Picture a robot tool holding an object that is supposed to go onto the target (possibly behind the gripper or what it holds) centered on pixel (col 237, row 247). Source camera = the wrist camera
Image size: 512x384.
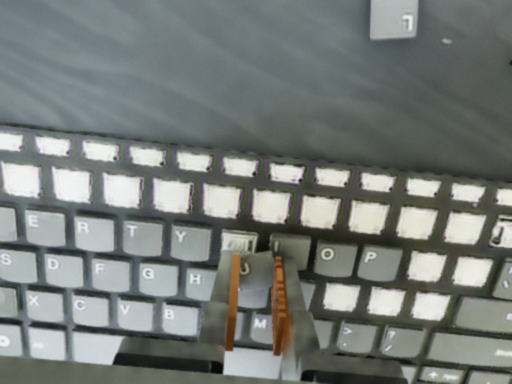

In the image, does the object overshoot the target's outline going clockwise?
No.

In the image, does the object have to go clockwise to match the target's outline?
Yes.

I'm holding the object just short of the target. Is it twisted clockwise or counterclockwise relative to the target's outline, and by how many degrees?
Counterclockwise, 18 degrees.

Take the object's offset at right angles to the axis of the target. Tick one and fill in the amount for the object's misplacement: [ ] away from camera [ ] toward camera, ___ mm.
Away from camera, 5 mm

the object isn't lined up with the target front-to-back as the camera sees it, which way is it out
back, away from the camera

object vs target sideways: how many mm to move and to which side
8 mm, left

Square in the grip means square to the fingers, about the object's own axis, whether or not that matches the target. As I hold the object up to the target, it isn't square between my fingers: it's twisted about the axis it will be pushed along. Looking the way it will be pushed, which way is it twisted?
Counterclockwise

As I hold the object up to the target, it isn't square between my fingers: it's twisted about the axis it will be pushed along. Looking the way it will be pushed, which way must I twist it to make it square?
Clockwise
